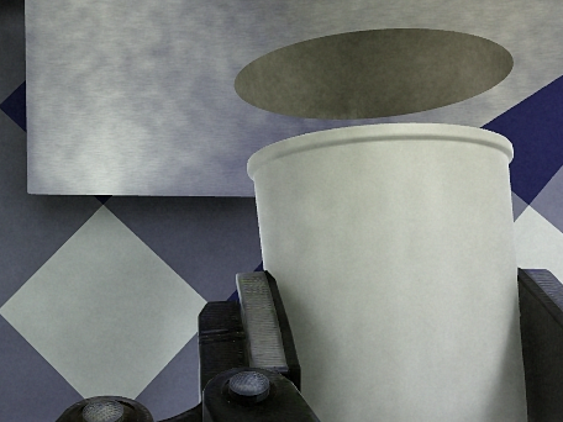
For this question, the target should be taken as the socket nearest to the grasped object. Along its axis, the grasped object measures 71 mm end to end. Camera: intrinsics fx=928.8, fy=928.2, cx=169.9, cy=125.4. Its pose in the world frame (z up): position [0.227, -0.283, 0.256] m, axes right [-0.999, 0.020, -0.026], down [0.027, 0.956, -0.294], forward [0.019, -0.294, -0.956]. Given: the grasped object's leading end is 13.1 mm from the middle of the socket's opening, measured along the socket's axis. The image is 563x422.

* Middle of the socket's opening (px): (370,79)
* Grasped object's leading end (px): (376,157)
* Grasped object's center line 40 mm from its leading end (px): (396,390)
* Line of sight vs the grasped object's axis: 76°
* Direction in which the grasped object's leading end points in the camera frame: [-0.02, -0.96, 0.28]
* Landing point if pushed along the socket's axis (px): (370,88)
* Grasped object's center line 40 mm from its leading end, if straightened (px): (397,390)
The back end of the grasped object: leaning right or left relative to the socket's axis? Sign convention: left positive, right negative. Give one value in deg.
0
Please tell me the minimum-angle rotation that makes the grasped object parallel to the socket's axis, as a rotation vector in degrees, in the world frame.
[1, 0, 0]
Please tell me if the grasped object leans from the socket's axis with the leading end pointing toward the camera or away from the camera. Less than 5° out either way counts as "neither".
neither
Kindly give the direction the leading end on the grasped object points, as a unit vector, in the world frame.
[0.00, -1.00, 0.01]
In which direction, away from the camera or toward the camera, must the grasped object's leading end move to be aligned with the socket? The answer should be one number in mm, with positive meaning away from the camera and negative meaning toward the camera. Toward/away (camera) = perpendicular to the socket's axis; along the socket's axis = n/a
-4.6
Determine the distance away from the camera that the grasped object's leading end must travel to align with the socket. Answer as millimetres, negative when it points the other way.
-4.6
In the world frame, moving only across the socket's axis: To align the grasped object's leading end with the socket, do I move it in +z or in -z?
+z
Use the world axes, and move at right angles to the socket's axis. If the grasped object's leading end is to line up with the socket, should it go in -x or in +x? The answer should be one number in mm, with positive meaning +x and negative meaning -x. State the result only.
0.8
